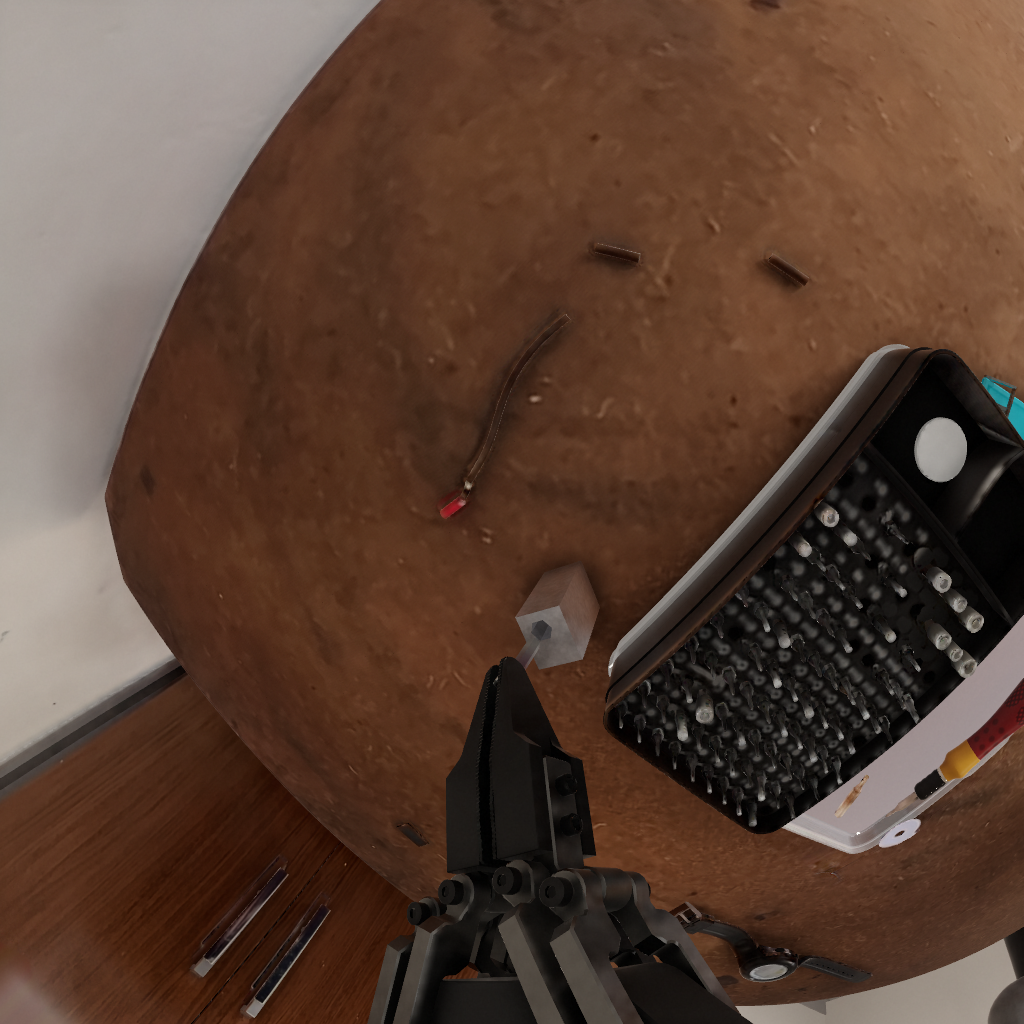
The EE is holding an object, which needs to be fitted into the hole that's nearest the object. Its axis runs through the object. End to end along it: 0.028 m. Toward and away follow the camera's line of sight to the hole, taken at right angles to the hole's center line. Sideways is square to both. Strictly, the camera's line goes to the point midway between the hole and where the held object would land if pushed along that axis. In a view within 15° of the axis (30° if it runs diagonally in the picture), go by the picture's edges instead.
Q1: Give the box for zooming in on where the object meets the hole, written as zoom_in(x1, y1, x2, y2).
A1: zoom_in(490, 580, 590, 680)
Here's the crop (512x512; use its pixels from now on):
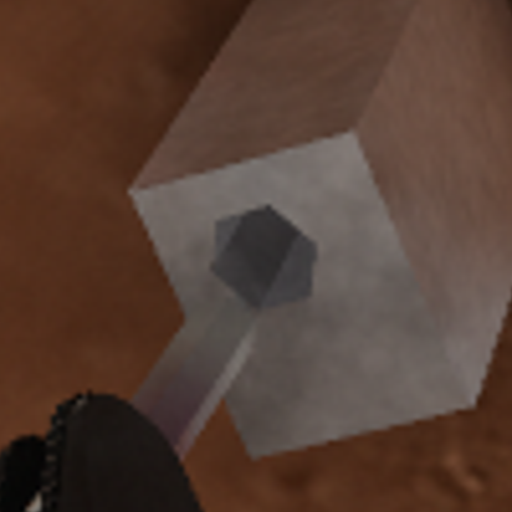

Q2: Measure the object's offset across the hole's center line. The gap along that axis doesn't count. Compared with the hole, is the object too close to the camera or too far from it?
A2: Too far

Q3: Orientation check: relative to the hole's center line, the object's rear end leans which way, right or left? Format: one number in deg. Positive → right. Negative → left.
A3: -3

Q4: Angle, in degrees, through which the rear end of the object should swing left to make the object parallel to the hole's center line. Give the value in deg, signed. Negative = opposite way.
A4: -3
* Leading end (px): (224, 326)
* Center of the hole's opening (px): (263, 258)
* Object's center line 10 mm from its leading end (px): (175, 401)
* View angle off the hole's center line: 31 deg
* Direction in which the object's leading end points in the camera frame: [0.34, -0.23, 0.91]
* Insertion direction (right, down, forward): [0.29, -0.25, 0.92]
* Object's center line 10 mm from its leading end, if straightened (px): (183, 404)
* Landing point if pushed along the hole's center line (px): (236, 304)
